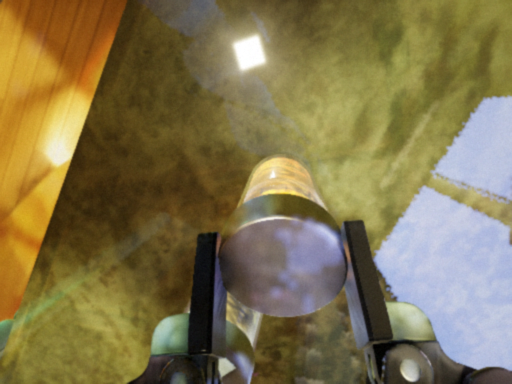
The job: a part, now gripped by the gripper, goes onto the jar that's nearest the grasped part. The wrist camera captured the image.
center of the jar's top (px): (281, 237)
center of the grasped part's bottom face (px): (280, 246)
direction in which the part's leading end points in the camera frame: [0.09, -0.48, 0.87]
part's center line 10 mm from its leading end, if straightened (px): (279, 258)
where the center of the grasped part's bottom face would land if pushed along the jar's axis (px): (281, 238)
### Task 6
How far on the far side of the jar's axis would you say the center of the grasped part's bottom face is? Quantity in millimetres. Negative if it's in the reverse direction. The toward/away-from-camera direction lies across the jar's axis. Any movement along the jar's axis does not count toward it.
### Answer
0.6
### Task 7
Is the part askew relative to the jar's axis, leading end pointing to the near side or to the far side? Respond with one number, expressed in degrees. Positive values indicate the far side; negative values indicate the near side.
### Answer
-16
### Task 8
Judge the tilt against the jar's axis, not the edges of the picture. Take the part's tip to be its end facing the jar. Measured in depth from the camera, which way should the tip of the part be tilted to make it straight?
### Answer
Away from the camera
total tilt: 16 deg
